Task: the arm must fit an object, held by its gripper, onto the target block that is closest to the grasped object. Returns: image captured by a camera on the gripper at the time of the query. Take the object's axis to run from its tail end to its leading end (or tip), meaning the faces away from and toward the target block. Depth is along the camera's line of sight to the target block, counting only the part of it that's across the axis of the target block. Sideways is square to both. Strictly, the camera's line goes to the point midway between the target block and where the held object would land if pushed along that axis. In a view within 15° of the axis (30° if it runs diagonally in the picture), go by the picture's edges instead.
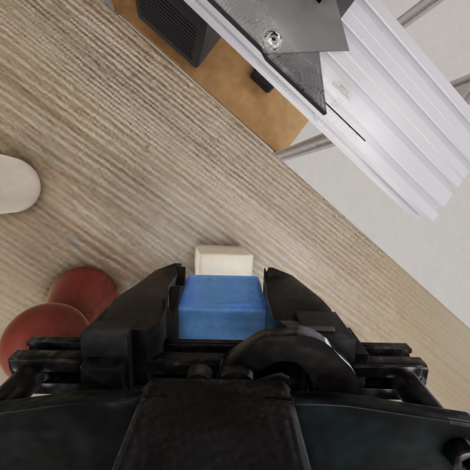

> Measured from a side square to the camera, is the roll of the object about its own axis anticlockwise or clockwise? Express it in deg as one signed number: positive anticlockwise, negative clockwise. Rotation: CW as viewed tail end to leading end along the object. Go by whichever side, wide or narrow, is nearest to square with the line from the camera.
2

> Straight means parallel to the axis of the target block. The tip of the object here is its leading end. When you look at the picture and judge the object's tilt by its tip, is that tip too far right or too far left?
The tip is too far right.

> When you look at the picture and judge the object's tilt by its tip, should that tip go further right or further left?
The tip should go further left.

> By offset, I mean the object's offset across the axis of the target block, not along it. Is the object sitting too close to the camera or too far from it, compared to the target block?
Too close

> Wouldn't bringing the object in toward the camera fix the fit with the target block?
No

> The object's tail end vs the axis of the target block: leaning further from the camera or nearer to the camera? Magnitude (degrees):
Further, 3°

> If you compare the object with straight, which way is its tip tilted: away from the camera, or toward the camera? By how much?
Toward the camera, 3 degrees

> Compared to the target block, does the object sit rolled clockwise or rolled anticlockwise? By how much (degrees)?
Anticlockwise, 3°
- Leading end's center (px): (222, 338)
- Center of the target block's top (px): (223, 307)
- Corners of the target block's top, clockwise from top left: (199, 252), (254, 254), (246, 358), (193, 361)
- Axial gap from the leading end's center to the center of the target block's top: 35.9 mm
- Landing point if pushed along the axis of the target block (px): (211, 307)
